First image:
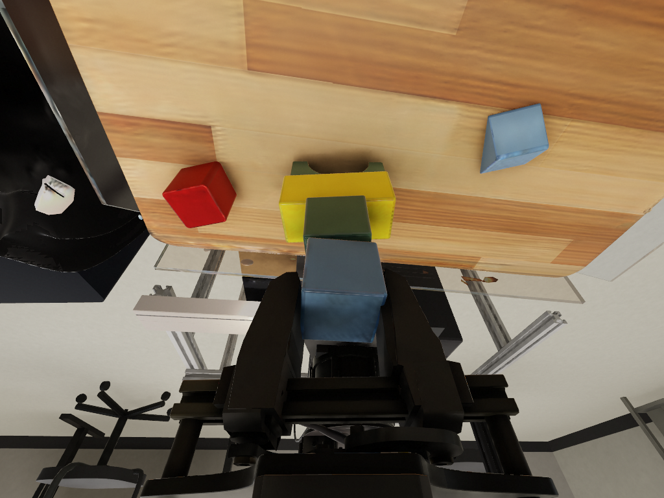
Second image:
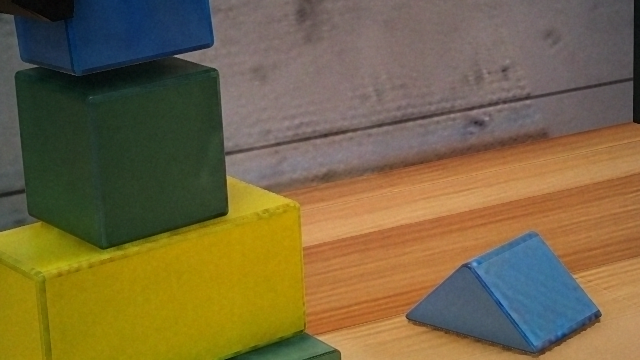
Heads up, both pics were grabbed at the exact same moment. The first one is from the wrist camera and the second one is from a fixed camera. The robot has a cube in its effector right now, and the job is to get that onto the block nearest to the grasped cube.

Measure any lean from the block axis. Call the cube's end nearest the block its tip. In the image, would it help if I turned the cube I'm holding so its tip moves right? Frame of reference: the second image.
No
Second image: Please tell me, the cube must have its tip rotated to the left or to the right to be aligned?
To the left.
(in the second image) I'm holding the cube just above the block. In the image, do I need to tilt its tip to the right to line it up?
No
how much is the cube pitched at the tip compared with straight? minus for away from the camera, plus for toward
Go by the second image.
+4.5°
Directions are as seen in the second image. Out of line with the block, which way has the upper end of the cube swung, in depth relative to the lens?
Away from the lens
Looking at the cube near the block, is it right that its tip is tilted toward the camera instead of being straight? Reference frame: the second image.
Yes
